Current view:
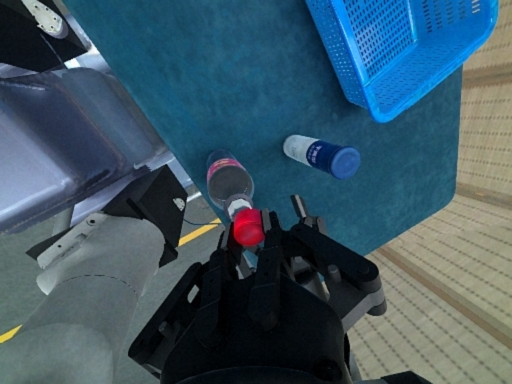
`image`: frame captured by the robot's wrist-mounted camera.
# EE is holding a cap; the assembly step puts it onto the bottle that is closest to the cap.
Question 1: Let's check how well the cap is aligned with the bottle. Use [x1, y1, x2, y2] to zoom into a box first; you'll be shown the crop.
[210, 160, 310, 260]
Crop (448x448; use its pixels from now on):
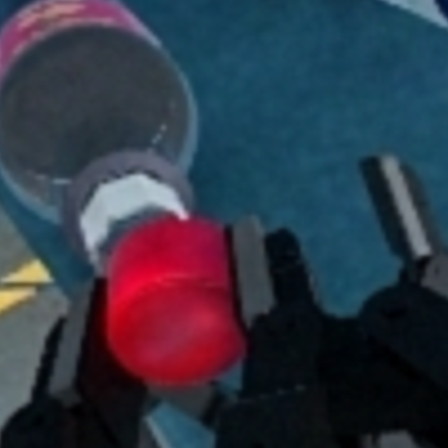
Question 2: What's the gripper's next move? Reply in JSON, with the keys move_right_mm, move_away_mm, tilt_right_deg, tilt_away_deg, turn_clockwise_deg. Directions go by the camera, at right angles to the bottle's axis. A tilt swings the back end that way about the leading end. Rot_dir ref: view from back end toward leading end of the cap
{"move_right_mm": -5.0, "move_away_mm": -4.2, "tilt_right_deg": 13, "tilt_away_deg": -5, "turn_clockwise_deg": 0}
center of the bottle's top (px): [144, 253]
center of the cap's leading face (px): [178, 273]
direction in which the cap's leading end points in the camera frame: [-0.07, -0.51, 0.86]
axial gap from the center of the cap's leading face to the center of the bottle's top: 6.3 mm
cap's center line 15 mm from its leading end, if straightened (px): [195, 311]
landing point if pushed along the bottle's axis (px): [171, 258]
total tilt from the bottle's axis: 14 degrees
